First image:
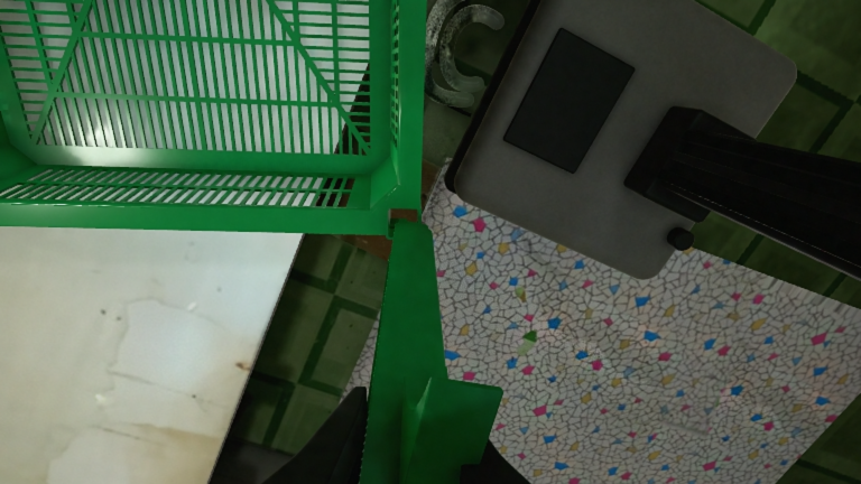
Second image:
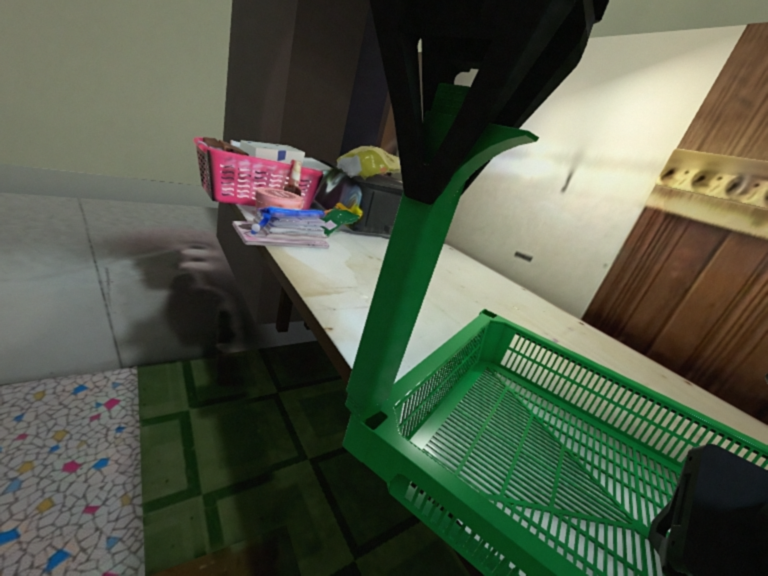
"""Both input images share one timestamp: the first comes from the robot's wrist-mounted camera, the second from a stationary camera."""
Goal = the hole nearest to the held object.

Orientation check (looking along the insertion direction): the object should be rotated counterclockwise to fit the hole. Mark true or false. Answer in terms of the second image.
True

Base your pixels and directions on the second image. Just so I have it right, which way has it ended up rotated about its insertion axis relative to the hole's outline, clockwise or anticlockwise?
Clockwise

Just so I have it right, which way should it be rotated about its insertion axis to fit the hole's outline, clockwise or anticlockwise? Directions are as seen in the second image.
Anticlockwise

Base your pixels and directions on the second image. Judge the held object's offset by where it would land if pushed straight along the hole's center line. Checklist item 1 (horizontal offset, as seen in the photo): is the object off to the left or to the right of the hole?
Left

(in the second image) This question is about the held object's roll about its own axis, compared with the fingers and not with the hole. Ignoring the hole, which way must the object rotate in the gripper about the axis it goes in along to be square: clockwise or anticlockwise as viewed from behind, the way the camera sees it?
anticlockwise

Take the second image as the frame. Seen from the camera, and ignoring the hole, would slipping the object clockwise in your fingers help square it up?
No

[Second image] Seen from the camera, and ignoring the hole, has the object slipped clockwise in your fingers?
Yes

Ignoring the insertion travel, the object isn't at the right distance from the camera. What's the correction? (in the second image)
Move it farther from the camera.
